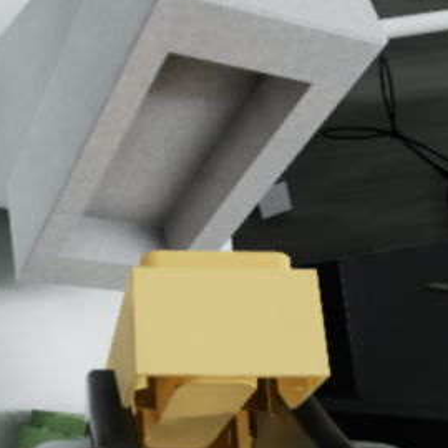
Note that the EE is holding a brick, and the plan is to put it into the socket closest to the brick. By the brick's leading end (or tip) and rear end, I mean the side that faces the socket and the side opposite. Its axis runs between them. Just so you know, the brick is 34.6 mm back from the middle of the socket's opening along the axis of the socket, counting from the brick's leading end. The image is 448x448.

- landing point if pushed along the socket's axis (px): x=159, y=189
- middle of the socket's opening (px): x=170, y=179
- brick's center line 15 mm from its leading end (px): x=192, y=386
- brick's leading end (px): x=187, y=317
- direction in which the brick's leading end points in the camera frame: [-0.01, -0.94, 0.35]
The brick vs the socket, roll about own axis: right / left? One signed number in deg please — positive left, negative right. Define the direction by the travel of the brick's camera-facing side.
17.5
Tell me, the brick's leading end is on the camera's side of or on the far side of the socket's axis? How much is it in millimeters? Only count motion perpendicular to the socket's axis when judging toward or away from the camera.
2.2 mm to the far side
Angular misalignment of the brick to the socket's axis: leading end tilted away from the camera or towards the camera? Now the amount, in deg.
6.5° towards
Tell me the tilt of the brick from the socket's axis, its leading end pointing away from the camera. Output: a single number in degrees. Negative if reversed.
-6.5
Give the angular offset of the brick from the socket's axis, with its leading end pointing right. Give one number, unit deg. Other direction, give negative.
8.2
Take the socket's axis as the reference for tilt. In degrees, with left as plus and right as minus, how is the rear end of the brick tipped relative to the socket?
+8.2°
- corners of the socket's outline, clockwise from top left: x=168, y=51, x=312, y=83, x=172, y=269, x=57, y=256
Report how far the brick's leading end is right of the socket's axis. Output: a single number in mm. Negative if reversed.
-3.0
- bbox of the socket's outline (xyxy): [57, 51, 312, 269]
